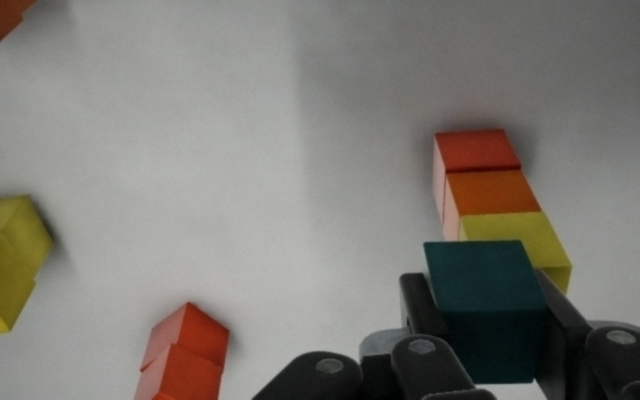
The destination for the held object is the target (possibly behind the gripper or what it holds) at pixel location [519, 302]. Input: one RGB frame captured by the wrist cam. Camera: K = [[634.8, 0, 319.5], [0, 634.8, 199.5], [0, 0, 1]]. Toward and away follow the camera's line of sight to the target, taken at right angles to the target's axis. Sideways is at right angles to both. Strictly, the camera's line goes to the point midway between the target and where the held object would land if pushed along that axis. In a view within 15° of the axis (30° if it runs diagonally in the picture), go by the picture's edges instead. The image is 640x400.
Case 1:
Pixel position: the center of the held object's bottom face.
(466, 277)
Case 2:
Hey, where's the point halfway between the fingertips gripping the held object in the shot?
(468, 304)
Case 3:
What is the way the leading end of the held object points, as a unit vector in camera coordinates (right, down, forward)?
[-0.01, -0.56, 0.83]
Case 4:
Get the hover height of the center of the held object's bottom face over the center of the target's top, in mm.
2.2
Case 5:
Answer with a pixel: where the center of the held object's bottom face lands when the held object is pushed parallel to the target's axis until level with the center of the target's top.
(465, 272)
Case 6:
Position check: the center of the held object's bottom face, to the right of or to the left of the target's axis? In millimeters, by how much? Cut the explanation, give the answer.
11.3 mm left
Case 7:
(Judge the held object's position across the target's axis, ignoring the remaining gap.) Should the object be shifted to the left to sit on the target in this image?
No
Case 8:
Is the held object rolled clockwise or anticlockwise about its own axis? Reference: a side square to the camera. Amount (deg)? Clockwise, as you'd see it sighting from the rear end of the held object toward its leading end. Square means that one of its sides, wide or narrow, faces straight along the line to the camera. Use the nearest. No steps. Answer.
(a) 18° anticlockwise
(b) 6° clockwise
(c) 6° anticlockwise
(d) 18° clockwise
d
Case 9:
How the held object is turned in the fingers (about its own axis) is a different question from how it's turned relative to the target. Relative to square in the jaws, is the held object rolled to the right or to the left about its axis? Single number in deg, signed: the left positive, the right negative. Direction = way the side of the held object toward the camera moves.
-1
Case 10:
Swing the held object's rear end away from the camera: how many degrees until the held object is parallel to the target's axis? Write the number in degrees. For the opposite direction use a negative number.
+1
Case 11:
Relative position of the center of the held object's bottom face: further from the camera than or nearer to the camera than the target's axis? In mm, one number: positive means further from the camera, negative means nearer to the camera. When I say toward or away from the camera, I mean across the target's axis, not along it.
-16.8
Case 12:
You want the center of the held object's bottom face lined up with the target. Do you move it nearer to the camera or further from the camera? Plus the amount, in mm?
16.8 mm further
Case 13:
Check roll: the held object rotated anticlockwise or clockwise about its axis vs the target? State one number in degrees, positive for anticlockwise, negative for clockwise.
-2
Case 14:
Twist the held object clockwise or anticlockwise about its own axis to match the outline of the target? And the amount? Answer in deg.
2° anticlockwise
